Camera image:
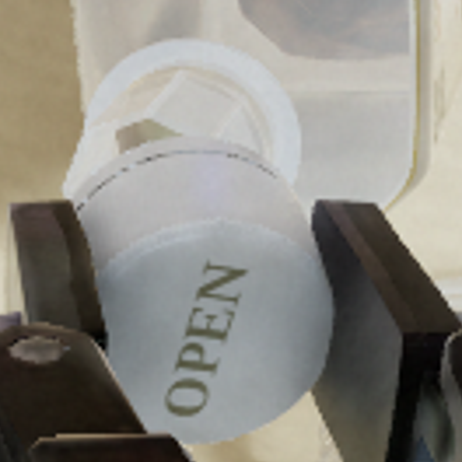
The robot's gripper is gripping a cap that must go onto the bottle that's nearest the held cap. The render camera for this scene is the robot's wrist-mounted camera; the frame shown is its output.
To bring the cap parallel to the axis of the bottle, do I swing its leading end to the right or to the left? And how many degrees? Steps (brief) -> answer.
Leading end at (178, 251)
20 mm back along its center line: (203, 335)
If it were straight, that would be at (129, 323)
The difference has a component of 72.2 px to the right
At about 8.8 px/mm, that's 72.2 / 8.8 = 8.2 mm
Its rear end leans asin(8.2 / 20) = 24° that way, so its leading end points to the left
Final answer: 24° right

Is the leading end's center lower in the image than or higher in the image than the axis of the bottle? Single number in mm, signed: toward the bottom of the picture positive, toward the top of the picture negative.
-3.2
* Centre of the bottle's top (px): (150, 196)
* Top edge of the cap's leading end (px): (191, 135)
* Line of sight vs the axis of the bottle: 28°
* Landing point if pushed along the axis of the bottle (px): (221, 188)
